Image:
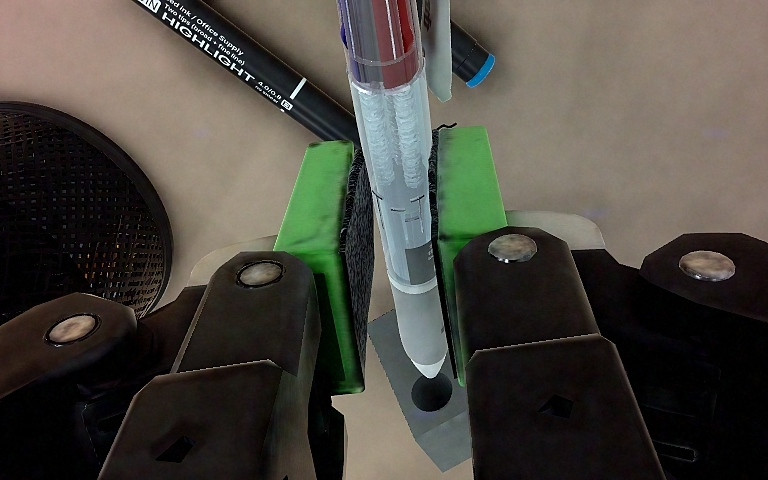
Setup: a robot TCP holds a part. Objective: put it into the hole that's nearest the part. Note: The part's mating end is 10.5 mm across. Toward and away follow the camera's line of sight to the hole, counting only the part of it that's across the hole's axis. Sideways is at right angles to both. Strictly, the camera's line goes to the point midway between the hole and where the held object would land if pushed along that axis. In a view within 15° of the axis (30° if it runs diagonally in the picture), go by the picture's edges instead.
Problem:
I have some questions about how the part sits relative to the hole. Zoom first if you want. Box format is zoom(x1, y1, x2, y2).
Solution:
zoom(330, 230, 530, 430)
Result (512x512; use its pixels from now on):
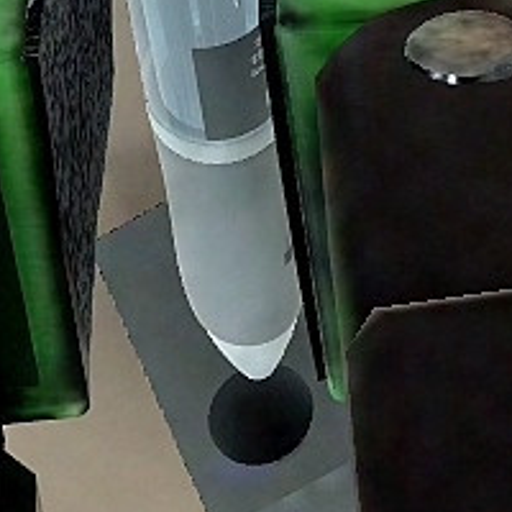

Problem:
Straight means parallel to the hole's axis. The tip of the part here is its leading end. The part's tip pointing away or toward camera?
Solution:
away

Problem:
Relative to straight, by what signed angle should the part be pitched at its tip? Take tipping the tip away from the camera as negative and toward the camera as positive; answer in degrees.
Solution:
+11°

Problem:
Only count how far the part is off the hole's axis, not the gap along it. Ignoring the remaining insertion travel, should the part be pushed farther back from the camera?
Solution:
Yes.

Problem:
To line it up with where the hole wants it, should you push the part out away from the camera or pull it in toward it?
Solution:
Push out

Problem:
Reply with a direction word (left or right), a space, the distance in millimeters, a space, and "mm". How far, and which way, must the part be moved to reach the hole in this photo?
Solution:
left 2.6 mm

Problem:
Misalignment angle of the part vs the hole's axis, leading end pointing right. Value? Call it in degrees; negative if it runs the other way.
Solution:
-10

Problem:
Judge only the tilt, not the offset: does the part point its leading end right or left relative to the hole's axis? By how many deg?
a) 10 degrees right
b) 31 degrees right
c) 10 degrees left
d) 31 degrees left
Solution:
c
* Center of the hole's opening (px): (260, 413)
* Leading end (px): (257, 364)
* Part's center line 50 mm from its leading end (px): (218, 103)
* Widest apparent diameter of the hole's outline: 111 px
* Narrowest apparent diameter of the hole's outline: 96 px
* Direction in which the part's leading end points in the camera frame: [0.11, 0.54, 0.84]
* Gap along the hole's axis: 13.6 mm
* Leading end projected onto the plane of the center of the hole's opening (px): (298, 423)
